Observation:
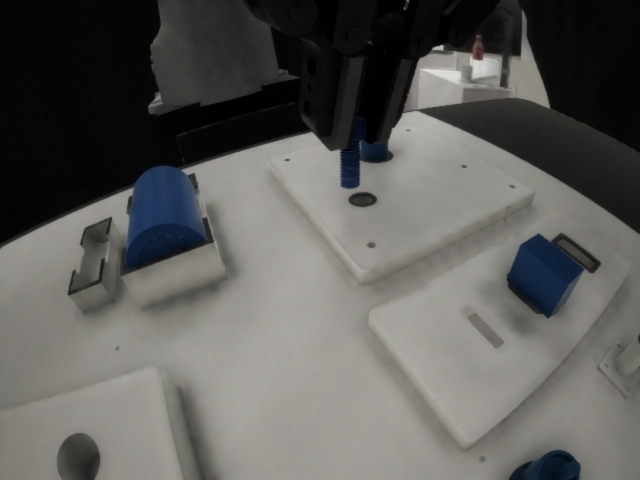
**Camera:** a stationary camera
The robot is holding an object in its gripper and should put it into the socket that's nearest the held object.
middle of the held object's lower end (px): [350, 185]
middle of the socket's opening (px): [362, 199]
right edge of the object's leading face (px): [359, 185]
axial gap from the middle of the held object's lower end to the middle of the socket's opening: 11.3 mm
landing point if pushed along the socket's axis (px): [350, 207]
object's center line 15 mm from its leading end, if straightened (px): [348, 153]

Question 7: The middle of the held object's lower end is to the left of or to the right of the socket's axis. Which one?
left

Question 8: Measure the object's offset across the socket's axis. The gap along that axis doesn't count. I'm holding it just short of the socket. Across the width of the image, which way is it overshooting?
To the left.

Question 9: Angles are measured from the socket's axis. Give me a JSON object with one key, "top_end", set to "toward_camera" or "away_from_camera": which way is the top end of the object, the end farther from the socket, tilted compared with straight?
{"top_end": "away_from_camera"}

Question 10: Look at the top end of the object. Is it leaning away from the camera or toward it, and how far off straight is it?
Away from the camera, 10 degrees

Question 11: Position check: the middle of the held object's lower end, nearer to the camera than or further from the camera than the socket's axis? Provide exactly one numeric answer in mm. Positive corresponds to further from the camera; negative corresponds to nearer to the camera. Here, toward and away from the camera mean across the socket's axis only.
-7.0

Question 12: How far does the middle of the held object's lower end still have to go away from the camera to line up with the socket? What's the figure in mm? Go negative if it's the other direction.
7.0
